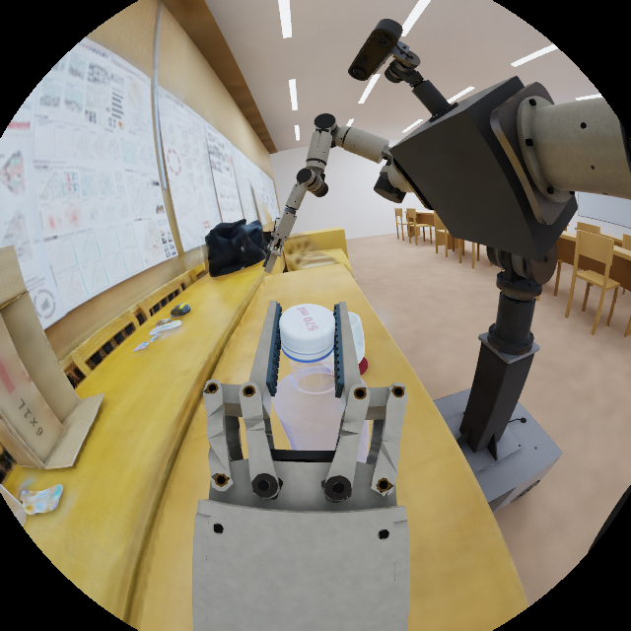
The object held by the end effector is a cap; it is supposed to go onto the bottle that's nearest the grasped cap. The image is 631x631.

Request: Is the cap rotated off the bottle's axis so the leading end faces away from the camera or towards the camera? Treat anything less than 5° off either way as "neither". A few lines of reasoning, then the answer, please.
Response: Leading end at (307, 344)
20 mm back along its center line: (307, 319)
If it were straight, that would be at (301, 316)
The difference has a component of 3.3 px towards the camera
At about 0.68 px/mm, that's 3.3 / 0.68 = 4.9 mm
Its rear end leans asin(4.9 / 20) = 14° that way, so its leading end points away from the camera
Answer: Away
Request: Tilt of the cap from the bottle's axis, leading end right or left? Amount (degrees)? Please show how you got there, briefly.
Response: Leading end at (307, 344)
20 mm back along its center line: (307, 319)
If it were straight, that would be at (301, 316)
The difference has a component of 4.6 px right
At about 1.68 px/mm, that's 4.6 / 1.68 = 2.7 mm
Its rear end leans asin(2.7 / 20) = 8° that way, so its leading end points left
Answer: Left, 8°
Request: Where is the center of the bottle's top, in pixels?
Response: (309, 354)
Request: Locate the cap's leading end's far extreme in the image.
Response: (305, 327)
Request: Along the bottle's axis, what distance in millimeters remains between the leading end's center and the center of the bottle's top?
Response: 5.9 mm
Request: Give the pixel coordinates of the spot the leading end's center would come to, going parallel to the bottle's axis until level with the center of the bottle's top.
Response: (309, 351)
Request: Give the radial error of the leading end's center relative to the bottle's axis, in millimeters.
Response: 3.6 mm
